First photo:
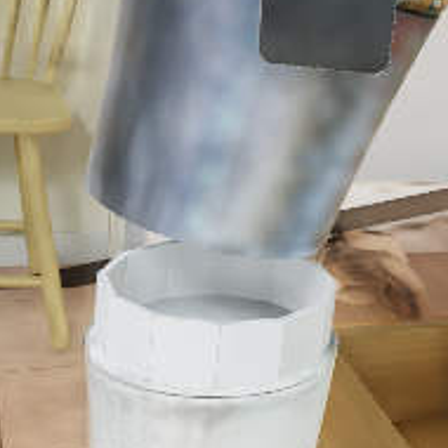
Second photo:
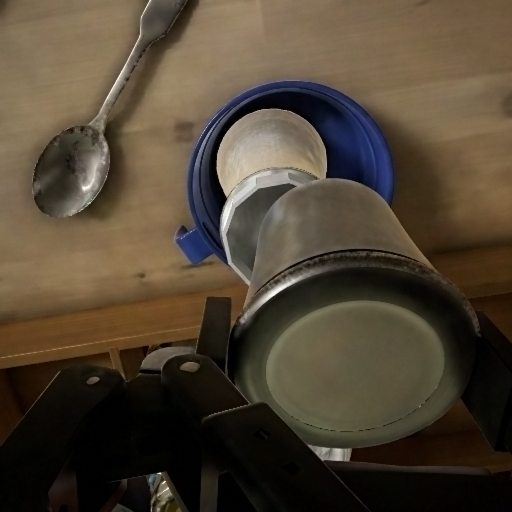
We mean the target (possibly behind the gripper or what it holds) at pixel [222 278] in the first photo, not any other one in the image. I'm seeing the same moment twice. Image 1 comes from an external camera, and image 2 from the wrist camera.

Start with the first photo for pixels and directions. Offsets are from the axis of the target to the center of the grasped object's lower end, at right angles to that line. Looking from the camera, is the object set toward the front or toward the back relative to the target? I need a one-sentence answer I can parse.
It is set toward the back.
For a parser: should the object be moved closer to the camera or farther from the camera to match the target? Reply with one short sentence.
It should be moved closer to the camera.
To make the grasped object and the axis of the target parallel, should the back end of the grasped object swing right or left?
left
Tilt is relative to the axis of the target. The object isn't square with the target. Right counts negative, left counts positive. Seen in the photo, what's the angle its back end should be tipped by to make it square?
12°
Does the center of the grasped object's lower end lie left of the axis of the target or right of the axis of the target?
left
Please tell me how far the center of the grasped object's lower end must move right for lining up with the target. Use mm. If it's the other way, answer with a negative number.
3.5
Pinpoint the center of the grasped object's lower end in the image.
(209,210)
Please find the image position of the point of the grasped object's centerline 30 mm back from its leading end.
(255,74)
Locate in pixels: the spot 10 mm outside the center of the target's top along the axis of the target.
(226,230)
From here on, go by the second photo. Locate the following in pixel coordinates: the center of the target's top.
(282,239)
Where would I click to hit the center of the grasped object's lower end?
(327,241)
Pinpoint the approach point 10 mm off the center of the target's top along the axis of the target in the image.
(284,248)
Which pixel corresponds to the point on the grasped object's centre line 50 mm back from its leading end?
(347,336)
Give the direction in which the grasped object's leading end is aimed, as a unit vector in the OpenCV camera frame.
[0.00, -0.54, 0.84]
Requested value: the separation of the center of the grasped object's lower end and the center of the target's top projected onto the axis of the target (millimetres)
8.9 mm
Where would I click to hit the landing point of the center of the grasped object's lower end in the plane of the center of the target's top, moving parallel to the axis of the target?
(324,233)
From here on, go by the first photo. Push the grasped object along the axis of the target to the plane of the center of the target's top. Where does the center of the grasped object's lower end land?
(206,250)
